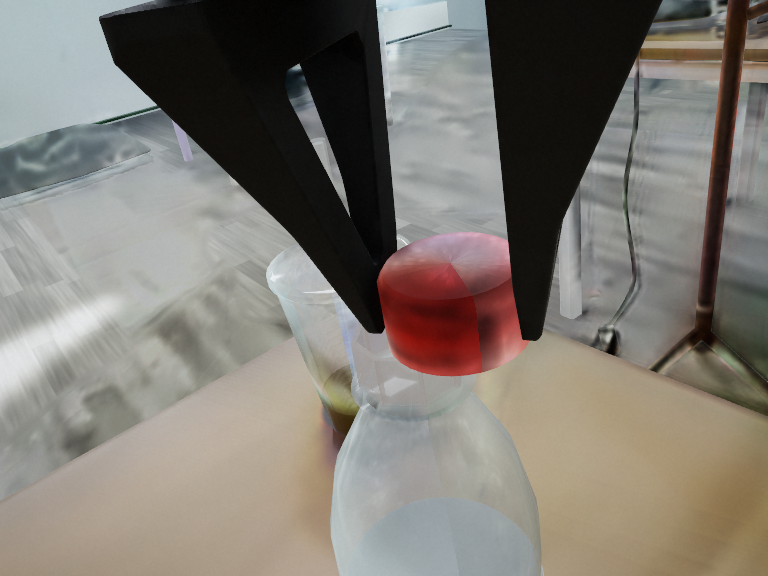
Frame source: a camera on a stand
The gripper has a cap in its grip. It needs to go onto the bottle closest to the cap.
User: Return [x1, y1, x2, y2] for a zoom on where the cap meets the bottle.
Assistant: [328, 130, 768, 570]
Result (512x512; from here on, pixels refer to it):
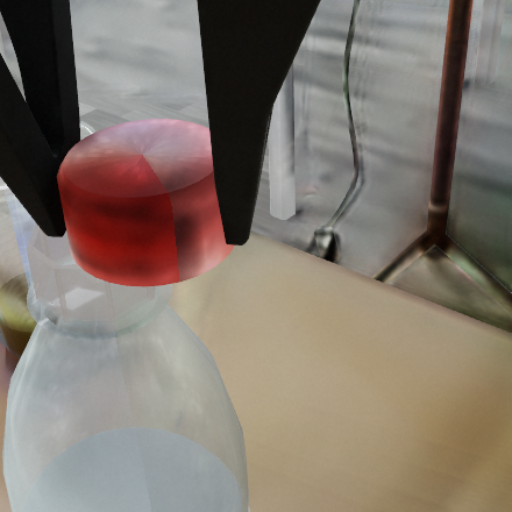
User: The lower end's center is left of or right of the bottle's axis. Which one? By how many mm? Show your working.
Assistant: Lower end at (151, 233), bottle at (90, 232)
Gap along the axis ≈ 5.3 mm
Pushed straight on, it lands at (154, 256)
Its miss has a component of 60.0 px right
Scale that way ≈ 4.98 px/mm
Offset = 60.0 / 4.98 = 12.0 mm
So: right, 12.0 mm
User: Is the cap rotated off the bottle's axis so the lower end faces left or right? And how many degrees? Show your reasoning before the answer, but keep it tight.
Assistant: Lower end at (151, 233)
10 mm back along its center line: (145, 188)
If it were straight, that would be at (147, 188)
The difference has a component of 1.2 px left
At about 5.46 px/mm, that's 1.2 / 5.46 = 0.2 mm
Its upper end leans asin(0.2 / 10) = 1° that way, so its lower end points right
So: right, 1°
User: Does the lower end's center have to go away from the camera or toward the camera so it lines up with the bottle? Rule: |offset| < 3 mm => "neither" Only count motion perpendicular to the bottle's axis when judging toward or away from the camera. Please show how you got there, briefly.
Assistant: Lower end at (151, 233), bottle at (90, 232)
Gap along the axis ≈ 5.3 mm
Pushed straight on, it lands at (154, 256)
Its miss has a component of 31.9 px toward the camera
Scale that way ≈ 2.79 px/mm
Offset = 31.9 / 2.79 = 11.4 mm
So: away
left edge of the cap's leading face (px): (67, 246)
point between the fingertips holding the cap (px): (149, 223)
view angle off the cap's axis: 57°
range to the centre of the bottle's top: 15.7 cm
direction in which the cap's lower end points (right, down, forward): [0.17, 0.86, 0.48]
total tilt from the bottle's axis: 1°
